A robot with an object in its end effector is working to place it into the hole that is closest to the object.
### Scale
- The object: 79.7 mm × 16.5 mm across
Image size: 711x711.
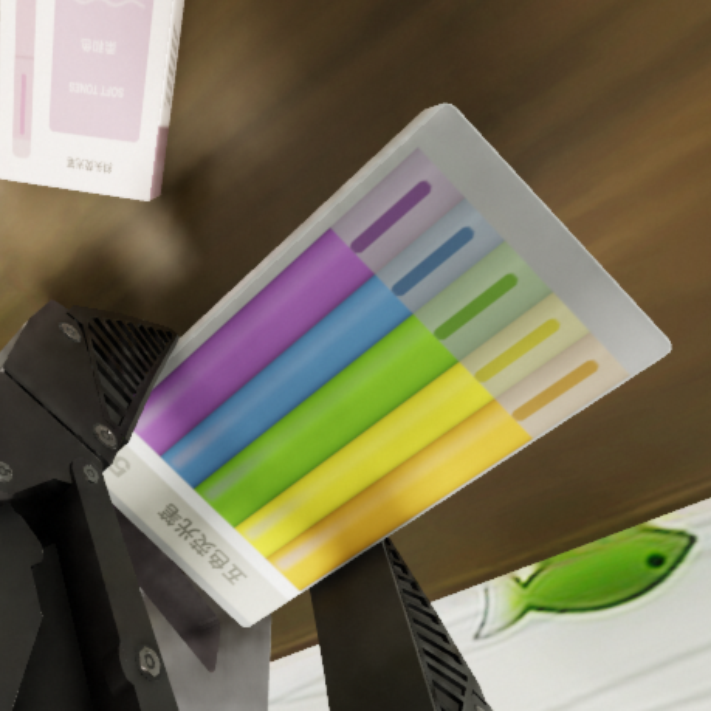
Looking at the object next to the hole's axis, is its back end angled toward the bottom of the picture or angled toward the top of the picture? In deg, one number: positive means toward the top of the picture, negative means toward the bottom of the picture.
10
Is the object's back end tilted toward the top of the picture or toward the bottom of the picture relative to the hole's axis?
Up
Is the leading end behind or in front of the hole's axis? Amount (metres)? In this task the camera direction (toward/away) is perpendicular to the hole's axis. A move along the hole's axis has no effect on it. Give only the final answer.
In front, 0.001 m
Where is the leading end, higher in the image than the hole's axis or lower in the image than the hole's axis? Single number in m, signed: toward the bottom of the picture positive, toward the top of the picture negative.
-0.004
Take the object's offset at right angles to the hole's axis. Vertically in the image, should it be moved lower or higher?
Lower
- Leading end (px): (158, 531)
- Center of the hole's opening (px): (141, 554)
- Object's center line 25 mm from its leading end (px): (214, 487)
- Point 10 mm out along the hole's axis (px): (166, 542)
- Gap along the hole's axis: 0.009 m
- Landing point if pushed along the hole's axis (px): (135, 542)
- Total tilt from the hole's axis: 10°
